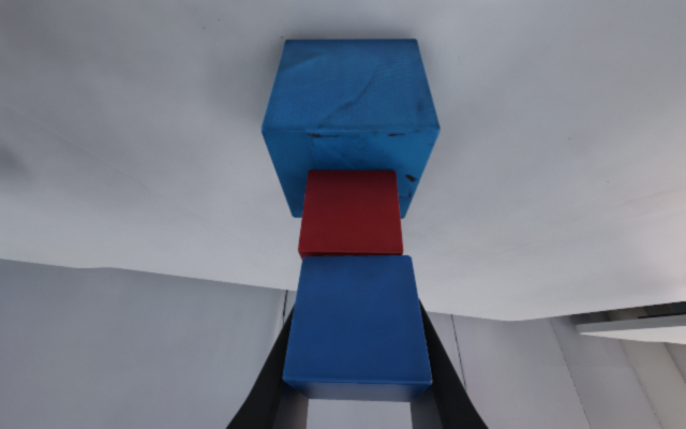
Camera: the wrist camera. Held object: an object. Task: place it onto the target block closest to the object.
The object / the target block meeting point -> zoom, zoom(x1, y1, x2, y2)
zoom(250, 179, 500, 429)
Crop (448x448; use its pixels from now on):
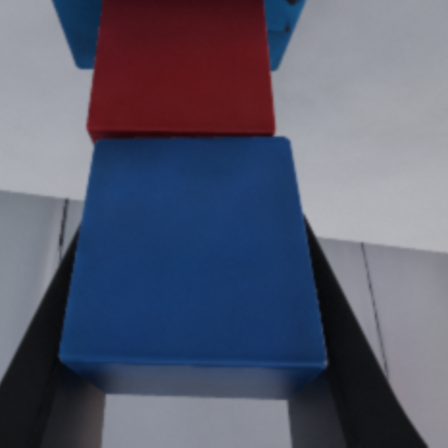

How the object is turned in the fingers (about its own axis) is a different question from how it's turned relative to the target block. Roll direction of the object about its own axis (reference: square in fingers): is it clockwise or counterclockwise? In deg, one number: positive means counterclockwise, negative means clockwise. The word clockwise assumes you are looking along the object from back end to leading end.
1

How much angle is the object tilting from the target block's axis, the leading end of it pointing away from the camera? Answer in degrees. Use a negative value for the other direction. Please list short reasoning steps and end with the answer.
If it were straight, the object would be seen about 74° from end-on
It's seen about 63° from end-on
Its back end leans 74 - 63 = 11° towards the camera, so its leading end points away from the camera
So: 11

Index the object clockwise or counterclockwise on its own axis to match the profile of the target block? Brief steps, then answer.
Across its leading end, its midline runs from [109, 181] to [279, 181]
Matched to the target block, that would run from [108, 179] to [278, 183]
So it's rolled about 4° counterclockwise
So: Clockwise
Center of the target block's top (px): [179, 163]
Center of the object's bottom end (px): [193, 181]
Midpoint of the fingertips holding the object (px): [201, 231]
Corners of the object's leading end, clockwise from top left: [93, 136], [290, 133], [271, 216], [121, 216]
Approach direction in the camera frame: [0.02, -0.86, 0.51]
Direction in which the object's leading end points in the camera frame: [0.03, -0.74, 0.67]
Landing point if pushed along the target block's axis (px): [193, 163]
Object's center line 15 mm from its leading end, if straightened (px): [193, 277]
